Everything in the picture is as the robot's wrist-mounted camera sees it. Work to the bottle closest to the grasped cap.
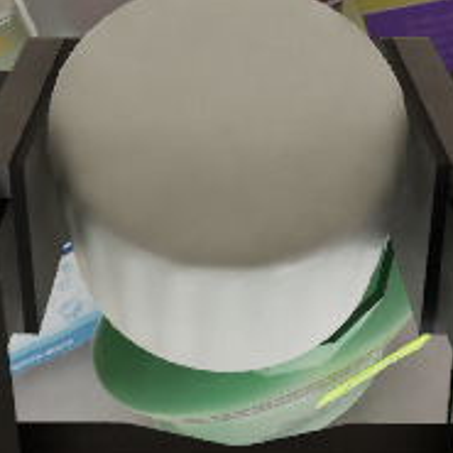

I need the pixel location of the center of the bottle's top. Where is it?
[275, 228]
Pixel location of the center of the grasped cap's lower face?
[225, 225]
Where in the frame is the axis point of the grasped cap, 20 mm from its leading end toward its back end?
[228, 160]
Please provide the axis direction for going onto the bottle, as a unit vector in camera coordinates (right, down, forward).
[0.04, 0.45, 0.89]
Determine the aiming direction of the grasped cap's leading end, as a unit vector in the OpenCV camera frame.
[0.00, 0.59, 0.81]
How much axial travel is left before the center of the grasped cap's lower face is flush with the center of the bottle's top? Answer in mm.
Hard to tell from nearly end-on: about 1 to 16 mm. A side view would help.
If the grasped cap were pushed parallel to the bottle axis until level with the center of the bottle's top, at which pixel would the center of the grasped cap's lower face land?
[227, 241]
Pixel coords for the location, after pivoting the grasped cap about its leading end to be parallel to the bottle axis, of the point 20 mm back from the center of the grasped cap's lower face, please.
[222, 185]
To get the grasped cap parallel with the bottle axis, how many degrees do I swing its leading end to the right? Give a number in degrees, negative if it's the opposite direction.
2
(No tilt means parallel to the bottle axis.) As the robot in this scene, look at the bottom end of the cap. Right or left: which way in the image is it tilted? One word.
left
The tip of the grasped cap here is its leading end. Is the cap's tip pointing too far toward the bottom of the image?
Yes
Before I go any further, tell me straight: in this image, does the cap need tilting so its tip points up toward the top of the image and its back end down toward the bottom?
Yes
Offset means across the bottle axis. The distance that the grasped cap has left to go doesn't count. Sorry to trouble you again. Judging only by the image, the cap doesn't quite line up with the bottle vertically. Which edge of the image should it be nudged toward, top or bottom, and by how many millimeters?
Top, 2.0 mm
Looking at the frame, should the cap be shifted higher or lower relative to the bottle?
Higher
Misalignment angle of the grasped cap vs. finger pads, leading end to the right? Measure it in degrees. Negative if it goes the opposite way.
-1
